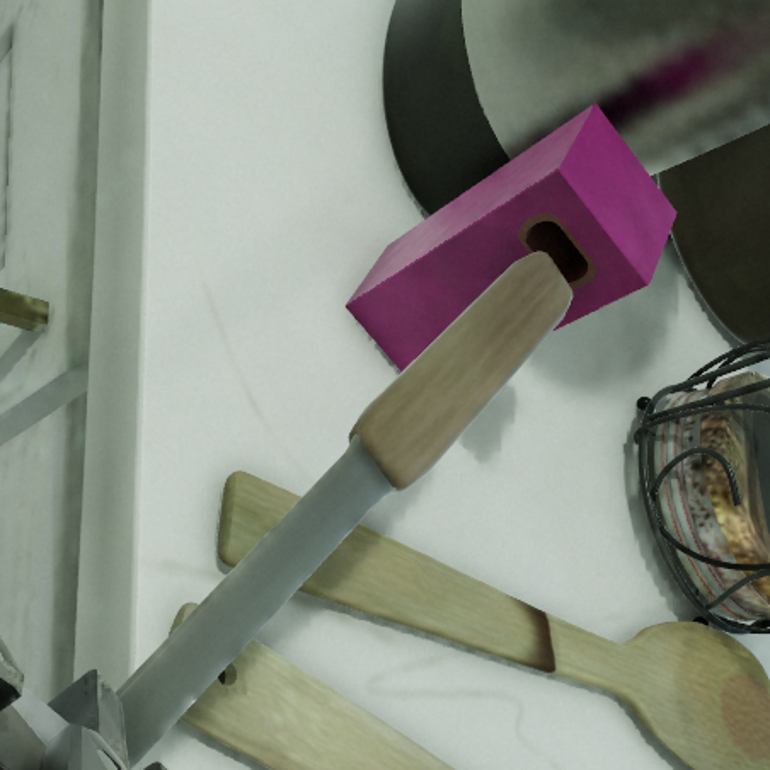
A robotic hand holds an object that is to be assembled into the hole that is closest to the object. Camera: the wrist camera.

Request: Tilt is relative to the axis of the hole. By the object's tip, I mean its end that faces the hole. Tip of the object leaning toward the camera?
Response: No
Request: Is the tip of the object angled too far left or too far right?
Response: Too far right
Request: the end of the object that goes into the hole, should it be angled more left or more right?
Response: left
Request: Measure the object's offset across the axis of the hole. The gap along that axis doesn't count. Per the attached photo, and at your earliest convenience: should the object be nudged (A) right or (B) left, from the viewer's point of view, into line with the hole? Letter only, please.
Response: B
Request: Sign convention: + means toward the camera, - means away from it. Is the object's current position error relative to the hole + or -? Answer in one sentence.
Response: The error is +.
